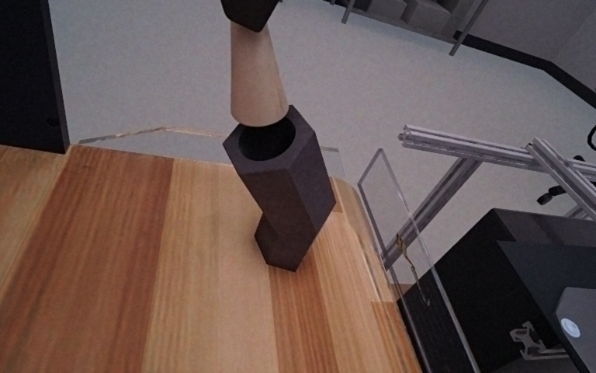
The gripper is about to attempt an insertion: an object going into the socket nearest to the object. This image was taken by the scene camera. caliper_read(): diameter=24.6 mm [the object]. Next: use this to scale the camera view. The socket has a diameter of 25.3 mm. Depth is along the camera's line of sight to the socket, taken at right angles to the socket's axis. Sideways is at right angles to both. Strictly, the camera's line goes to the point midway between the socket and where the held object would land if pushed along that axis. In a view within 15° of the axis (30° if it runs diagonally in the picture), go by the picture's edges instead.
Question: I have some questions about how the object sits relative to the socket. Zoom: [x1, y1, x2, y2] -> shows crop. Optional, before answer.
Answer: [110, 0, 340, 230]
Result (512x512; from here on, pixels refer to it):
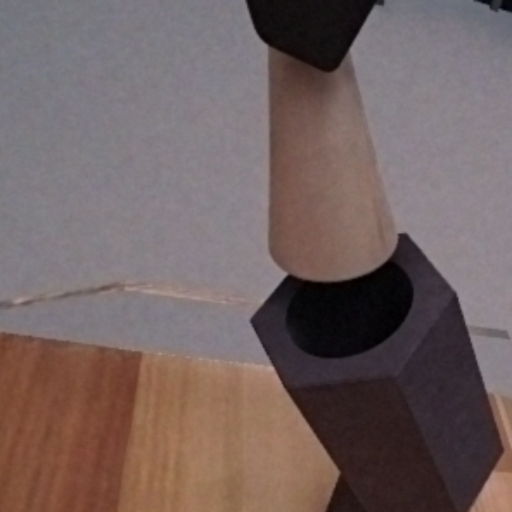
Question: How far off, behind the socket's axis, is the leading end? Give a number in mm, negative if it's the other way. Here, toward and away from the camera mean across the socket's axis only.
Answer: 10.5
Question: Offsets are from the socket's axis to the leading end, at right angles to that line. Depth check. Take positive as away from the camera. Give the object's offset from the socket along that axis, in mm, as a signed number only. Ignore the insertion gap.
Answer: +10.5
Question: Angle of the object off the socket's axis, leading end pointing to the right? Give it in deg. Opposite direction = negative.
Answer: -14
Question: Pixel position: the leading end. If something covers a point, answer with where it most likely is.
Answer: (333, 242)
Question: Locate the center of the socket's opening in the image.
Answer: (348, 305)
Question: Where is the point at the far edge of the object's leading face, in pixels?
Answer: (316, 207)
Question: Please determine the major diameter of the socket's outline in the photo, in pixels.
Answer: 134 px
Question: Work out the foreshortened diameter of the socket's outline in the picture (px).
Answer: 93 px
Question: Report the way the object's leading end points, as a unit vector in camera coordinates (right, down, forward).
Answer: [0.02, 0.65, 0.76]
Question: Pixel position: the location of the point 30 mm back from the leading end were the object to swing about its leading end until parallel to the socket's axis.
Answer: (271, 105)
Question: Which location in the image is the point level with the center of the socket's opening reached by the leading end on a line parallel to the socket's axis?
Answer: (344, 266)
